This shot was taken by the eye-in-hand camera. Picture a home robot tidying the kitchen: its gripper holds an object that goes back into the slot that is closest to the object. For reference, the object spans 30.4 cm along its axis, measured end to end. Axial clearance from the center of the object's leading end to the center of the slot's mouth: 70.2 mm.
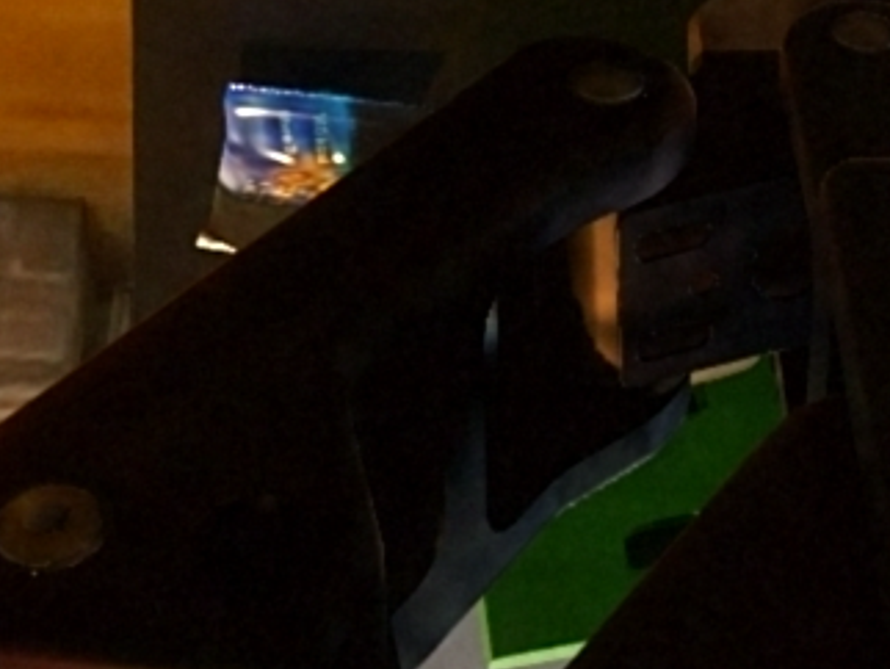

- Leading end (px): (692,364)
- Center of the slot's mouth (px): (652,398)
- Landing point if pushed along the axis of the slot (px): (648,439)

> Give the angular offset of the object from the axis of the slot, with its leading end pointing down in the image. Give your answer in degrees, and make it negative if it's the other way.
0

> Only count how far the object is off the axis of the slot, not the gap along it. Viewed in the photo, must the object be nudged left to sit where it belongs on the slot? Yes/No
No

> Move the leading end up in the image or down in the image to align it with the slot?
Up

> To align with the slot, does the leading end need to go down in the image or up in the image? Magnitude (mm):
8.3 mm up
